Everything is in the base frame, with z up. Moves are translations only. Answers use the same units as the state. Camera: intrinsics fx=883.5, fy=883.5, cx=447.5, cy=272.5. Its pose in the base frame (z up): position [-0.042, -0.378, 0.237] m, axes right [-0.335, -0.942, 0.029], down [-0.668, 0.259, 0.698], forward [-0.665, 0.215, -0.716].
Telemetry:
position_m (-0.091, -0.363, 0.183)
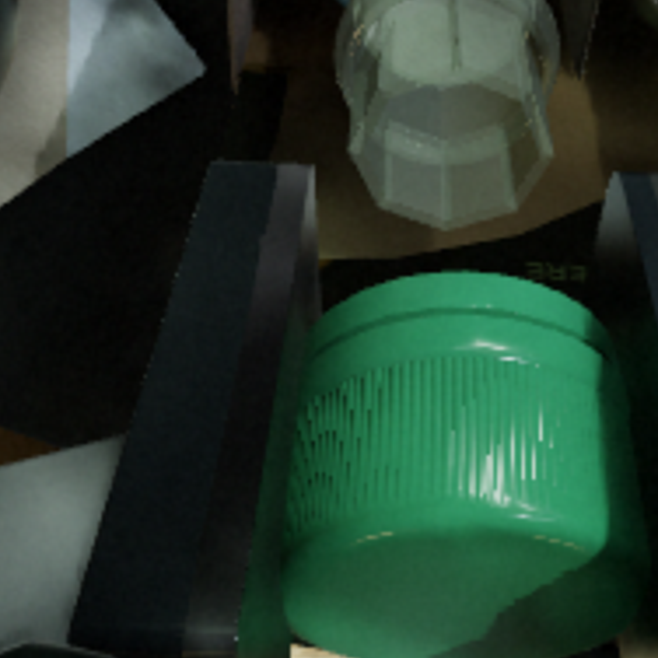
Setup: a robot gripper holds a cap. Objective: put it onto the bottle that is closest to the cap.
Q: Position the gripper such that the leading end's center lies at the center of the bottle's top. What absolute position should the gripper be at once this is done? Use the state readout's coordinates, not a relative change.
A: (-0.091, -0.364, 0.154)
